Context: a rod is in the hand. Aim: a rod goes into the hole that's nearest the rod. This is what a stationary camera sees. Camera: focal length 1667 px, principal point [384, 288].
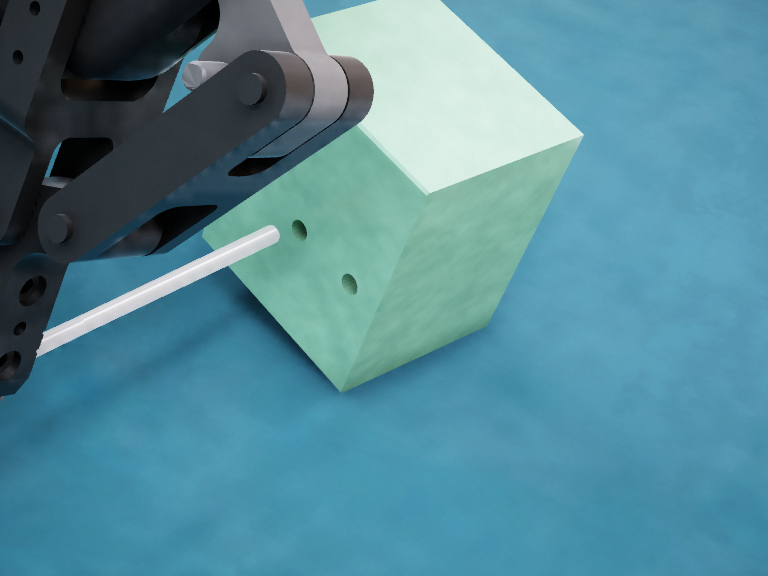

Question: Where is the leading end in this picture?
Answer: [274, 233]

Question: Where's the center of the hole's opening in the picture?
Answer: [299, 230]

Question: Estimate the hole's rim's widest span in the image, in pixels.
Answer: 23

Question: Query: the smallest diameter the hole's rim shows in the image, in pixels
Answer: 13

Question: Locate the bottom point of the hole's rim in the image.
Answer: [303, 241]

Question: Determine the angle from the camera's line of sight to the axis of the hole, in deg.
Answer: 53

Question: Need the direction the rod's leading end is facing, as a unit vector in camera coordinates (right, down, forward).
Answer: [0.64, -0.35, 0.68]

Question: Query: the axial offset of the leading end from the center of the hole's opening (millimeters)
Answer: 7

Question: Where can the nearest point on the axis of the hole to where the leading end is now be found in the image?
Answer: [277, 238]

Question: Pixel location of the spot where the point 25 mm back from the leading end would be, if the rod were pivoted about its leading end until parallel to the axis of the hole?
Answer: [189, 264]

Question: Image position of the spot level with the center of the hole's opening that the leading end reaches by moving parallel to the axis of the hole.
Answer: [296, 224]

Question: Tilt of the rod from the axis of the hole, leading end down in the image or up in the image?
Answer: Up

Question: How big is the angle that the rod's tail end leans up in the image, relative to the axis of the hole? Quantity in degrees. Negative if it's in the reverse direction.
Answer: -4

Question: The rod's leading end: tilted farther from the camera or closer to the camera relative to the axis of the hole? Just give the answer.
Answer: Farther

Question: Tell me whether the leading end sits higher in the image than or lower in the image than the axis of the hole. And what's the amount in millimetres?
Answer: 1 mm higher

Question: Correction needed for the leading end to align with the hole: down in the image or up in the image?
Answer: Down
